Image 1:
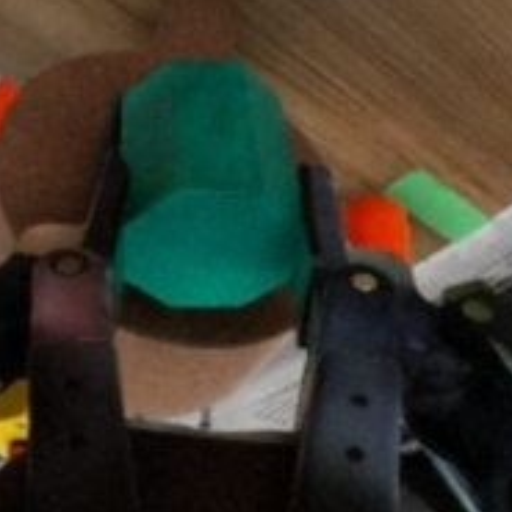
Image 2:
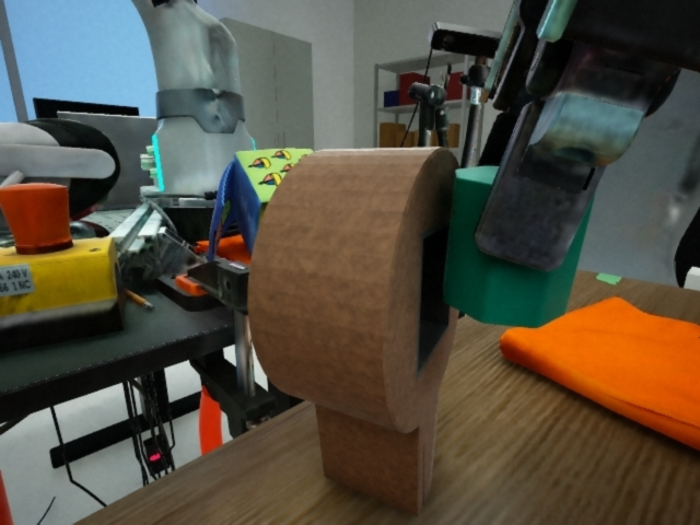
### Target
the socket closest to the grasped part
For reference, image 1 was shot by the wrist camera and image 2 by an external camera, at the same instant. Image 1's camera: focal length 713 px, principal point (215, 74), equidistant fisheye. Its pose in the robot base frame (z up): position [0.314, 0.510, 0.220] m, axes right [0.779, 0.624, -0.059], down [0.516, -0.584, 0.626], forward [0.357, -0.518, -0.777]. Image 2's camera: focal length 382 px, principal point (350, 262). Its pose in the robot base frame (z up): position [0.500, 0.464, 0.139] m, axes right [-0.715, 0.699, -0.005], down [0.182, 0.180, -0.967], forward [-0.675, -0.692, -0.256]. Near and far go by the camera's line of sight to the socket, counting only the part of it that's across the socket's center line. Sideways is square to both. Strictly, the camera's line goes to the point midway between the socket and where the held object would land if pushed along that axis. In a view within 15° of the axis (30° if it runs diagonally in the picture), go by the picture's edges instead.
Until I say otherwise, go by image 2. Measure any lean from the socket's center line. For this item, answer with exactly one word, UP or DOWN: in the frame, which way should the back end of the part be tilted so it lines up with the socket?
DOWN
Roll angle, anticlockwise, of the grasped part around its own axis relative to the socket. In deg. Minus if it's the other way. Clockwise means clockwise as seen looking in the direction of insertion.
+7
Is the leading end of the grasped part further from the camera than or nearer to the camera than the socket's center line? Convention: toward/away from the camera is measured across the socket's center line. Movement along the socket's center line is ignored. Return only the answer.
Nearer
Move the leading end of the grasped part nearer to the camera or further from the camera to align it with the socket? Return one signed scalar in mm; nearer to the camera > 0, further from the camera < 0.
-11
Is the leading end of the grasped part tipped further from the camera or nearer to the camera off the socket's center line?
Nearer
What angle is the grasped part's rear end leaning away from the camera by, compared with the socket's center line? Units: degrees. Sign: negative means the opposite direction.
+15
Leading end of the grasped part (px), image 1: (199, 236)
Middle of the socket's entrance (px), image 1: (180, 177)
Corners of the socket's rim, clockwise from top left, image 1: (118, 97), (254, 140), (252, 266), (90, 221)
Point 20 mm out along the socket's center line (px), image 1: (207, 126)
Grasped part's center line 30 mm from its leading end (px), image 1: (211, 145)
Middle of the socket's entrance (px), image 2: (437, 289)
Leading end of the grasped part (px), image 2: (449, 236)
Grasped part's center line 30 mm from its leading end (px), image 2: (548, 243)
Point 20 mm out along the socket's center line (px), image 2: (497, 298)
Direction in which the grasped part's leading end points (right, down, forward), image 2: [-0.98, -0.08, 0.20]
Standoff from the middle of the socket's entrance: 4 mm
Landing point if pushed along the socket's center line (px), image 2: (436, 235)
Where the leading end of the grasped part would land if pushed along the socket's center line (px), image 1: (194, 246)
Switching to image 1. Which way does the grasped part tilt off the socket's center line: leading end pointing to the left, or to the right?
Right
